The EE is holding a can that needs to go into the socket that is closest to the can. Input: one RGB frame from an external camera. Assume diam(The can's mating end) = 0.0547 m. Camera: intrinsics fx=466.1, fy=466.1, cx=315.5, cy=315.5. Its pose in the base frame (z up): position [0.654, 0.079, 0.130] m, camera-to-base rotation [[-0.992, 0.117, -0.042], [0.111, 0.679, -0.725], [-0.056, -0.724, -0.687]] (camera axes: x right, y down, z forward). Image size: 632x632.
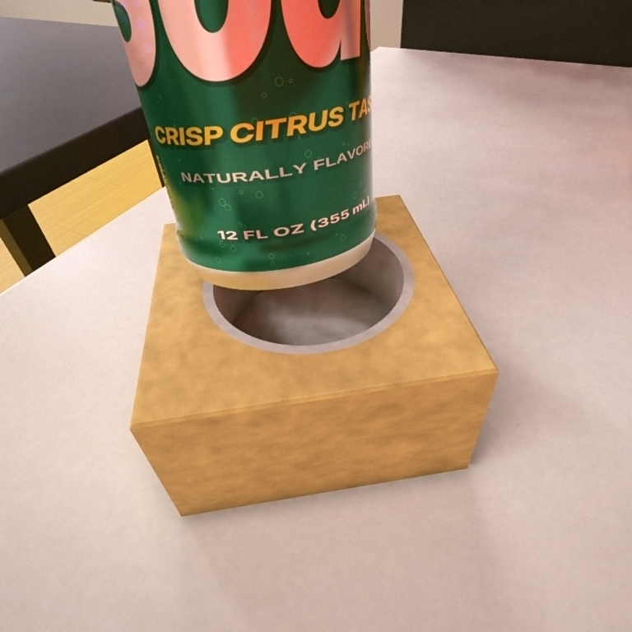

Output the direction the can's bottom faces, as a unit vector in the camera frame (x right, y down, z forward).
[0.11, 0.85, 0.52]
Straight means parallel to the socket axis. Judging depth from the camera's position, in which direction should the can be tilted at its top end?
Toward the camera's position
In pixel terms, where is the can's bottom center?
(281, 247)
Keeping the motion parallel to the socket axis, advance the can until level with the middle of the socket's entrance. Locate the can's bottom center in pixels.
(284, 270)
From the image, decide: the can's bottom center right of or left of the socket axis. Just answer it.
Left
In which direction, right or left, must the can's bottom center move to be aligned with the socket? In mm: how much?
6.6 mm right
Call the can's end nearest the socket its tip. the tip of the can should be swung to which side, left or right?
left
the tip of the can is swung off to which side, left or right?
right
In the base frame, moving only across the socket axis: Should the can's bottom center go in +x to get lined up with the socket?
No
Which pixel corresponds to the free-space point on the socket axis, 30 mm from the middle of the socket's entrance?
(299, 181)
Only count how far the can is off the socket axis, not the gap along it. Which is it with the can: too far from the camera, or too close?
Too far from the camera, 3.5 mm.
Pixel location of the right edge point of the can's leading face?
(371, 235)
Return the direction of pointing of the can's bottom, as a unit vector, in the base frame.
[-0.03, 0.21, -0.98]
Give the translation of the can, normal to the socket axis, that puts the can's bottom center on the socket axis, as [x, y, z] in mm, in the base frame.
[-6.5, 3.6, 0.0]
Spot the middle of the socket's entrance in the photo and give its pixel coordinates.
(307, 275)
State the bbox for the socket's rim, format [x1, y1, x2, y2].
[212, 224, 404, 345]
